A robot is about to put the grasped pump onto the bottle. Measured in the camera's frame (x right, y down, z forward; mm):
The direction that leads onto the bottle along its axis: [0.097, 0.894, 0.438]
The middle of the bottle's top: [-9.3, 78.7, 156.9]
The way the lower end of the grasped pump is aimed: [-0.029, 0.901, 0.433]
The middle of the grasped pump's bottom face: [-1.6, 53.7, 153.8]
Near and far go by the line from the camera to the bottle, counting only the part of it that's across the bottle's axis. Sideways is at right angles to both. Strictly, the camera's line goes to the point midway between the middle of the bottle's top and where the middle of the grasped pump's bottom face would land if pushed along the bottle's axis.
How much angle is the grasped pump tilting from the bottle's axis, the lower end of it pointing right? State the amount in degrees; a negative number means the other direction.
-7

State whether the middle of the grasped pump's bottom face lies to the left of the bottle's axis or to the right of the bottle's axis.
Right

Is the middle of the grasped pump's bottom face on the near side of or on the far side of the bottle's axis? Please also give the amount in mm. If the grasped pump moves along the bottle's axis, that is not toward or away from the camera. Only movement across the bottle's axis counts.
6.6 mm to the far side
